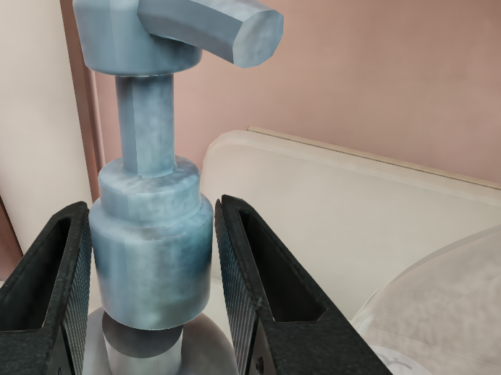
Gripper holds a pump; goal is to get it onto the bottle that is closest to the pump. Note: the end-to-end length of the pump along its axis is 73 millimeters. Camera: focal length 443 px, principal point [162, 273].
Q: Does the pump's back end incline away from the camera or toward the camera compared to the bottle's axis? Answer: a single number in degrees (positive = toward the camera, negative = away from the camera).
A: -18
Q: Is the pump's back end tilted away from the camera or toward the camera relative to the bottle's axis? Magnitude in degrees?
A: Away, 18°
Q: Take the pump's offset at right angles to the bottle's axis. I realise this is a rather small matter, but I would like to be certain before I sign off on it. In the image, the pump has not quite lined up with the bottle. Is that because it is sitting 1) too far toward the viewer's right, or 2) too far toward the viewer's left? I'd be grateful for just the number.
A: 1
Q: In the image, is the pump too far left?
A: No
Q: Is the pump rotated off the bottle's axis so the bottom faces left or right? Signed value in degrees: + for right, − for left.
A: 1
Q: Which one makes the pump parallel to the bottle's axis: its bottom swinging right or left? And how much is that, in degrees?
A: Left, 1°
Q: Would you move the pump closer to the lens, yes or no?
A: Yes
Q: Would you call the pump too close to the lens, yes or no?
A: No
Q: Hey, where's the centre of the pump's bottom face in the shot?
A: [155, 293]
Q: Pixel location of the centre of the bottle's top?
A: [142, 320]
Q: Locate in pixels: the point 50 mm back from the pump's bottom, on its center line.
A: [145, 103]
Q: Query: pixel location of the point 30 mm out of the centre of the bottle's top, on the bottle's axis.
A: [139, 257]
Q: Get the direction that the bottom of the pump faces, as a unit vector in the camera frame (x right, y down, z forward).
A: [0.03, 0.80, 0.60]
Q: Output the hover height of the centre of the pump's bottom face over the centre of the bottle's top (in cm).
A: 1.2 cm
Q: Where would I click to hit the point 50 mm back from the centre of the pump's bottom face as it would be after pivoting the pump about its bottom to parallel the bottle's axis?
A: [154, 141]
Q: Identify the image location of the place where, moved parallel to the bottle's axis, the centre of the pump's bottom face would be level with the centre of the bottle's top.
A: [155, 315]
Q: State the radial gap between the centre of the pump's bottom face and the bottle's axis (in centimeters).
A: 0.4 cm
